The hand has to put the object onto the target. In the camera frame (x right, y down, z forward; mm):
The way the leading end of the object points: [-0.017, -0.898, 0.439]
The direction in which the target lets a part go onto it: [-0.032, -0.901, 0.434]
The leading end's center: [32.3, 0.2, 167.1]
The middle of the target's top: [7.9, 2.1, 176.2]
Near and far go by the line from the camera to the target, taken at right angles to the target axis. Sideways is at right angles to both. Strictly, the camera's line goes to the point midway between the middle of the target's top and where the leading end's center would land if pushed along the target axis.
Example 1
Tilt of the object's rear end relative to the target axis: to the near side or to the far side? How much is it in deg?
0°
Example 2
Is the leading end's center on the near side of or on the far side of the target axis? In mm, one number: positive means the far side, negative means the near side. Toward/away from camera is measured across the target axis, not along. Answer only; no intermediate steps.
-5.4
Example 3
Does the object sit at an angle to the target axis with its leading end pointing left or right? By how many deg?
1° right
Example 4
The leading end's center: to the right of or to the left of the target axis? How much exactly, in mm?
25.4 mm right
